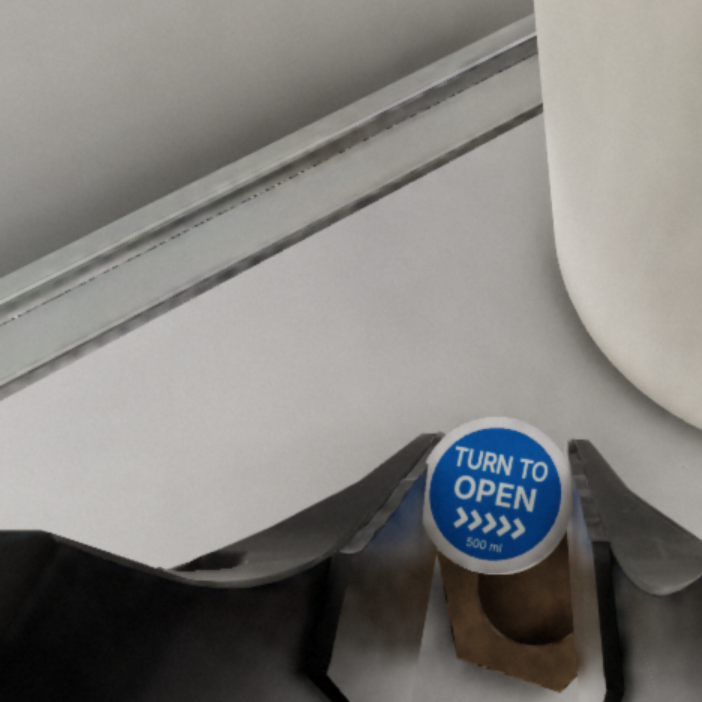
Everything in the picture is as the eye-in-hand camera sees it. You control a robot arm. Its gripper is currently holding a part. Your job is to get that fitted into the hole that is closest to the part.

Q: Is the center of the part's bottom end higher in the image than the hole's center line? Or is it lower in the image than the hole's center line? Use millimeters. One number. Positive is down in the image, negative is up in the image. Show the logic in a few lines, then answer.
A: Bottom at (501, 501), hole at (535, 581)
Gap along the axis ≈ 34.2 mm
Pushed straight in, it lands at (509, 521)
Its miss has a component of 60.0 px up in the image
Scale that way ≈ 3.96 px/mm
Offset = 60.0 / 3.96 = 15.2 mm
Answer: -15.2

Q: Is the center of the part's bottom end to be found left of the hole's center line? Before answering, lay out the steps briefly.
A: Bottom at (501, 501), hole at (535, 581)
Gap along the axis ≈ 34.2 mm
Pushed straight in, it lands at (509, 521)
Its miss has a component of 25.3 px left
Scale that way ≈ 3.85 px/mm
Offset = 25.3 / 3.85 = 6.6 mm
Answer: Yes

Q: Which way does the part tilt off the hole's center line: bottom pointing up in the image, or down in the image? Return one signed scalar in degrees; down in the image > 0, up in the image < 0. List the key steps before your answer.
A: Bottom at (501, 501)
10 mm back along its center line: (498, 496)
If it were straight, that would be at (498, 493)
The difference has a component of 2.8 px down in the image
At about 5.02 px/mm, that's 2.8 / 5.02 = 0.6 mm
Its top leans asin(0.6 / 10) = 3° that way, so its bottom points up in the image
Answer: -3

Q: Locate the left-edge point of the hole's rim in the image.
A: (473, 581)

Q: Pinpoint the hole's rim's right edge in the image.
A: (596, 581)

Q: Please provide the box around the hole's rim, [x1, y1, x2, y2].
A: [473, 519, 596, 647]

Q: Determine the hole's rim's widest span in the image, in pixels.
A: 128 px

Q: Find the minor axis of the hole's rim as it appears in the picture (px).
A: 123 px

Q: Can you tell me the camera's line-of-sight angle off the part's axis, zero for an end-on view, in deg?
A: 7°
